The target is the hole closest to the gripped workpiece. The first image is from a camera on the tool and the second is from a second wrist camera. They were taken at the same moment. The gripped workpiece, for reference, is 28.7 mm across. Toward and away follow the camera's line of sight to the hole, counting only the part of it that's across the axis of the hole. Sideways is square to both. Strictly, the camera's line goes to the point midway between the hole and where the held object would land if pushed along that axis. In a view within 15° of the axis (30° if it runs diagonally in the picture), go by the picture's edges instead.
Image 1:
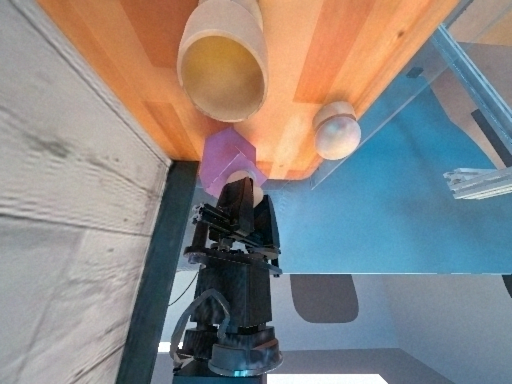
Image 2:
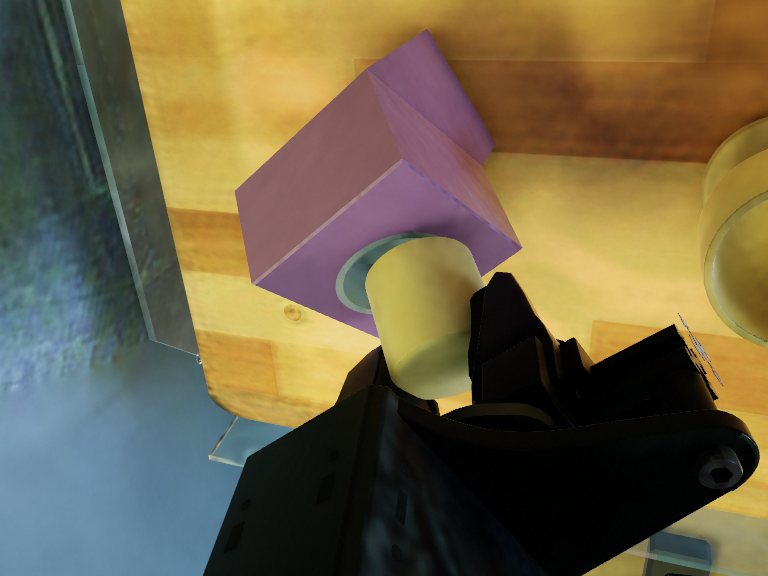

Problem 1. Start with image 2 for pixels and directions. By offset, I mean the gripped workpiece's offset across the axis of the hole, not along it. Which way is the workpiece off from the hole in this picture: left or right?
right

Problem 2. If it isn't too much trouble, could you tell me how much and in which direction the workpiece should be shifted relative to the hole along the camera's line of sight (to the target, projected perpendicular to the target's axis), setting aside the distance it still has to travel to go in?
4.1 mm away from the camera

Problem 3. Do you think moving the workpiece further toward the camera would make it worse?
Yes
